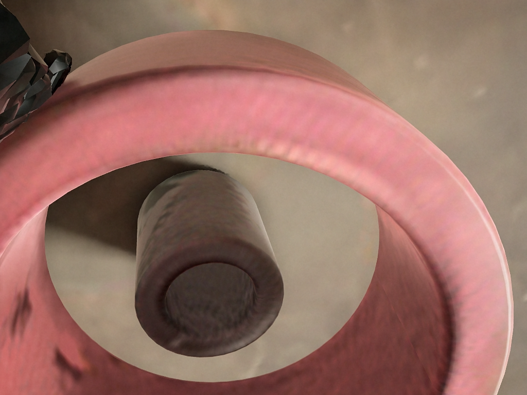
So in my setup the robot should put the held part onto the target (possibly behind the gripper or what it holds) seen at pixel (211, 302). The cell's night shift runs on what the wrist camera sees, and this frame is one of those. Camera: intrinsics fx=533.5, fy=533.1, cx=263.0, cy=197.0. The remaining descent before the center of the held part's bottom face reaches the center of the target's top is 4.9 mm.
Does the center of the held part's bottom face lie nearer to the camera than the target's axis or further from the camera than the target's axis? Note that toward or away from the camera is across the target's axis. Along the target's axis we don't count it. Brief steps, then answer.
Leading end at [216, 251], target at [211, 302]
Gap along the axis ≈ 4.9 mm
Pushed straight on, it lands at [213, 236]
Its miss has a component of 65.3 px nearer to the camera
Scale that way ≈ 4.59 px/mm
Offset = 65.3 / 4.59 = 14.2 mm
Answer: nearer
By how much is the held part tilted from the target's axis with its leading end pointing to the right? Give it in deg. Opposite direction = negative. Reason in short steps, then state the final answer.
Leading end at [216, 251]
20 mm back along its center line: [216, 328]
If it were straight, that would be at [233, 336]
The difference has a component of 14.9 px to the left
At about 7.74 px/mm, that's 14.9 / 7.74 = 1.9 mm
Its rear end leans asin(1.9 / 20) = 5° that way, so its leading end points to the right
Answer: +5
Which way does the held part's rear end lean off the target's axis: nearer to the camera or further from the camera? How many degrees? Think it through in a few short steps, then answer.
Leading end at [216, 251]
20 mm back along its center line: [216, 328]
If it were straight, that would be at [233, 336]
The difference has a component of 9.9 px nearer to the camera
At about 5.82 px/mm, that's 9.9 / 5.82 = 1.7 mm
Its rear end leans asin(1.7 / 20) = 5° that way, so its leading end points further from the camera
Answer: nearer, 5°
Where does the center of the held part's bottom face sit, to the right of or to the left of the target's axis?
right
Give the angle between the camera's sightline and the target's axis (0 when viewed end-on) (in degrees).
39°
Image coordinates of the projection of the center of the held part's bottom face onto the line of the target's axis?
[214, 320]
